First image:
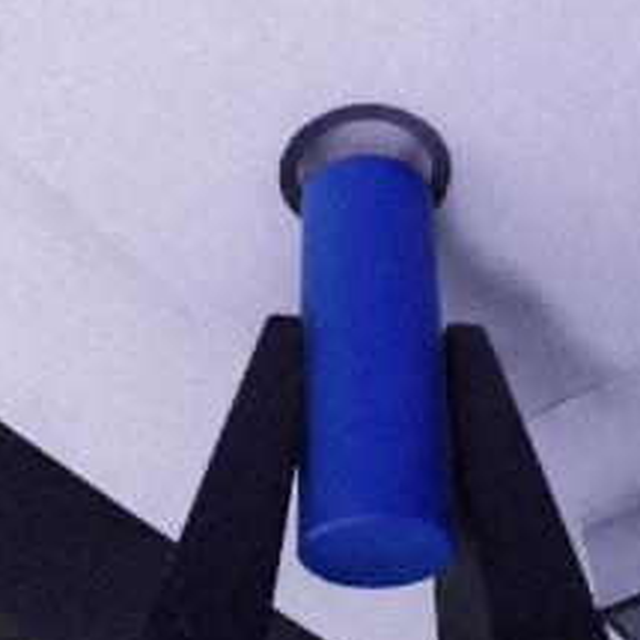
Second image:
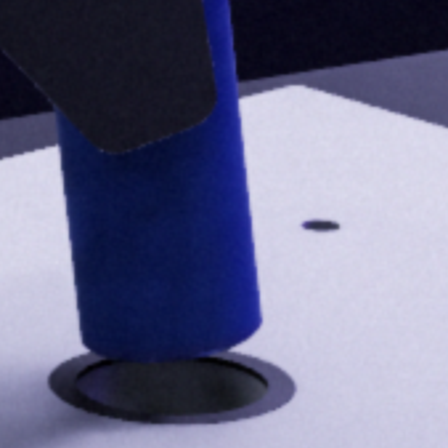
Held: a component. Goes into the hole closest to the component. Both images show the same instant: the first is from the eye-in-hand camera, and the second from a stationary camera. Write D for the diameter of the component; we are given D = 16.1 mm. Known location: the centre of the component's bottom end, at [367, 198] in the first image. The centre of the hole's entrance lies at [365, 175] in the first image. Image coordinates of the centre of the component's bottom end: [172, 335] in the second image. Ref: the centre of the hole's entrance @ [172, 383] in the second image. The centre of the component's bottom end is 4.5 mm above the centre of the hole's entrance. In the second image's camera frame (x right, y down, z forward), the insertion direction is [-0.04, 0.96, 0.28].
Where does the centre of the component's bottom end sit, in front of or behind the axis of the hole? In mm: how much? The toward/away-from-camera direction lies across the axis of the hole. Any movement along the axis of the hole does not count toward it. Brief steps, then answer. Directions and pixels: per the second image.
The second image: leading end at [172, 335], hole at [172, 383]
The first image: leading end at [367, 198], hole at [365, 175]
Let g be the gap along the axis, d the offset away from the second image's camera, and s the offset to the right in the second image
s ≈ -0.1 mm
In the second image it looks 4.2 mm out along the axis: 0.95 g + 0.32 d = 4.2
In the first image it looks 0.0 mm across the axis (right is positive): -0.96 d + 0.27 s = 0.0
Solving: g = 4.4 mm, d = 0.0 mm
So: 0.0 mm

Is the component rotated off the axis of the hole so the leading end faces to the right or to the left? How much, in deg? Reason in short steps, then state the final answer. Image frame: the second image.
Leading end at [172, 335]
10 mm back along its center line: [160, 226]
If it were straight, that would be at [175, 226]
The difference has a component of 15.7 px to the left
At about 11.38 px/mm, that's 15.7 / 11.38 = 1.4 mm
Its tail end leans asin(1.4 / 10) = 8° that way, so its leading end points to the right
So: right, 8 deg
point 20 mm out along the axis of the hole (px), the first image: [375, 281]
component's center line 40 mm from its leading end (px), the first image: [374, 478]
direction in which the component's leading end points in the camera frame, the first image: [-0.02, -0.82, 0.58]
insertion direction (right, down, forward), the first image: [-0.06, -0.73, 0.68]
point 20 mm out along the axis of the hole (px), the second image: [179, 165]
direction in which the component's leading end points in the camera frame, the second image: [0.10, 0.96, 0.27]
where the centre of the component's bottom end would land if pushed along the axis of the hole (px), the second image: [170, 383]
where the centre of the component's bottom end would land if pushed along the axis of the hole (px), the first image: [365, 176]

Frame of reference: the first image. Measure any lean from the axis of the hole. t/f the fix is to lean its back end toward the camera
true
